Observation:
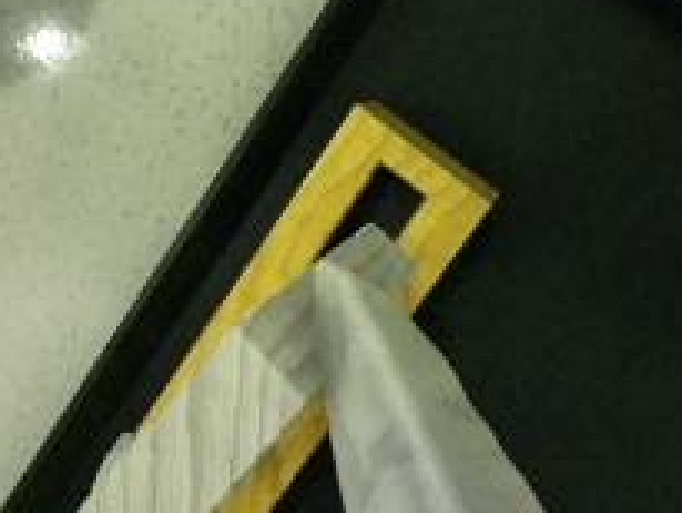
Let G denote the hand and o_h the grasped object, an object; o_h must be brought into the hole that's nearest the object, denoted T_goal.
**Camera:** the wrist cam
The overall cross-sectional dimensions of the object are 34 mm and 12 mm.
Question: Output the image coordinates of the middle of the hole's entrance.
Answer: (361, 238)
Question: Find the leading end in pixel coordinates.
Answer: (340, 307)
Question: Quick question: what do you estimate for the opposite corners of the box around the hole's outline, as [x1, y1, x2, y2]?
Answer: [299, 160, 427, 315]
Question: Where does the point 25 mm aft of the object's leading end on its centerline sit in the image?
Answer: (288, 359)
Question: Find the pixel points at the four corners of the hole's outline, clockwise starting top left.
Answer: (379, 160), (427, 197), (344, 315), (299, 277)
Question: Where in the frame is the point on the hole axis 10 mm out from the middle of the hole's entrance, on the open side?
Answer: (349, 248)
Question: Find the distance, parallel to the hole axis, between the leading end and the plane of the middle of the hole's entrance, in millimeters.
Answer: 37.0 mm
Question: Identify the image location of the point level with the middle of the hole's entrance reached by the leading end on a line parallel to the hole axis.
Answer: (390, 257)
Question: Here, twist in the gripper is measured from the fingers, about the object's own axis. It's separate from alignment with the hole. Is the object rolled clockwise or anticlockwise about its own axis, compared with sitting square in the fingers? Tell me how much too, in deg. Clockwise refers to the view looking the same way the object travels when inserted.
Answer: 12° anticlockwise
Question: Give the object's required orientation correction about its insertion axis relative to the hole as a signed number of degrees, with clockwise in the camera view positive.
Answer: -5°
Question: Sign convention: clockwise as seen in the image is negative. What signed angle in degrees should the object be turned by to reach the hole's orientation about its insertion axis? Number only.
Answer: 5
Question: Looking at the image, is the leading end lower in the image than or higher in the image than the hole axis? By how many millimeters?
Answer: 4.2 mm lower
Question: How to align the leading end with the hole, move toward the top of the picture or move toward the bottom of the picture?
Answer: up
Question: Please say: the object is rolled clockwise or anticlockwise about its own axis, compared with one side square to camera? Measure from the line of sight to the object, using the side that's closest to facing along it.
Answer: anticlockwise
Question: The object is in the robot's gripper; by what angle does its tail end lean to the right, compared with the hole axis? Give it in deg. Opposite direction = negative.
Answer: 0
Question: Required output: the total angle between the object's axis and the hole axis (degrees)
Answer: 0
